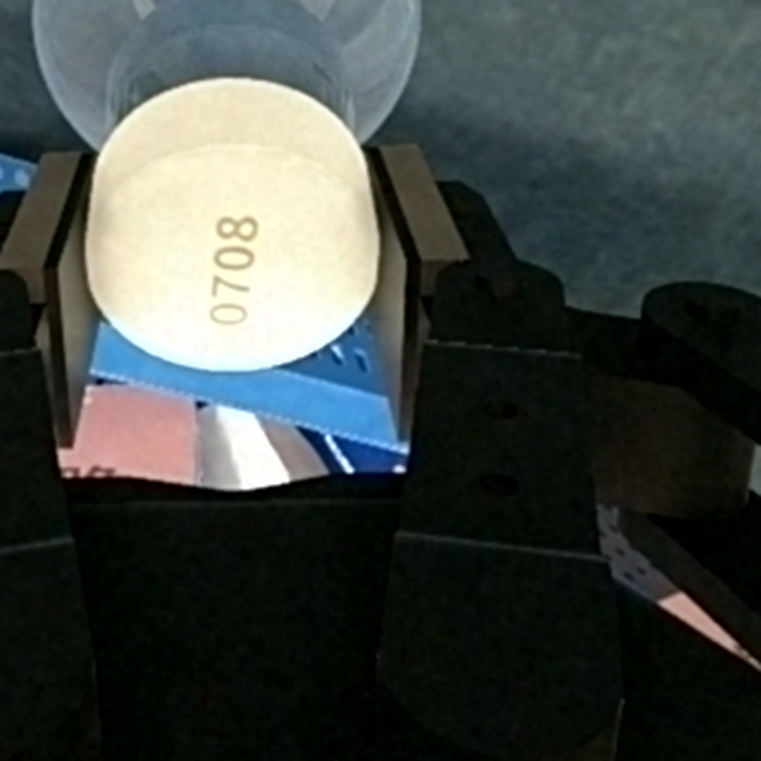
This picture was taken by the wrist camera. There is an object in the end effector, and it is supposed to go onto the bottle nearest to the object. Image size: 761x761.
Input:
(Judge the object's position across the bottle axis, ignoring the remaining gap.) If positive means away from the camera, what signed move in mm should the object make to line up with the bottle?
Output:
-2.4 mm
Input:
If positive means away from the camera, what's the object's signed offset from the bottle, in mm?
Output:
+2.4 mm
